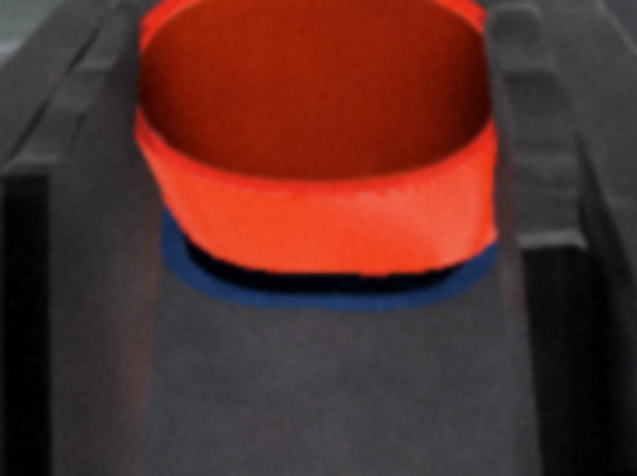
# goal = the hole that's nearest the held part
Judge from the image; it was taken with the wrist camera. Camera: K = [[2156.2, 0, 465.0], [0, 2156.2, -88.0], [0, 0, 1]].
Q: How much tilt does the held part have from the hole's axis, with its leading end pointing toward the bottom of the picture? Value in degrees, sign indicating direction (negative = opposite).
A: 4

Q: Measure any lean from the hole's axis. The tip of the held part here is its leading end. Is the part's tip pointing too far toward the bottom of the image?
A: Yes

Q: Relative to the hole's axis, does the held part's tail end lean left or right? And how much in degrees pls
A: 5° left

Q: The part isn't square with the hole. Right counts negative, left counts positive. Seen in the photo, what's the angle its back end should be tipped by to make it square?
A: -5°

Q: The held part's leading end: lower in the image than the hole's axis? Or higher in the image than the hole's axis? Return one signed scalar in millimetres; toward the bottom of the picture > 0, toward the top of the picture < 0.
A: 0.1
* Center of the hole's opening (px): (330, 196)
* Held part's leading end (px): (343, 166)
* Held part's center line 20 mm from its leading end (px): (327, 112)
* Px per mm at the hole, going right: 11.3
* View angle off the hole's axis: 6°
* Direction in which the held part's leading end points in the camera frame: [0.00, 0.30, 0.96]
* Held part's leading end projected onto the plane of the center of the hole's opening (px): (335, 198)
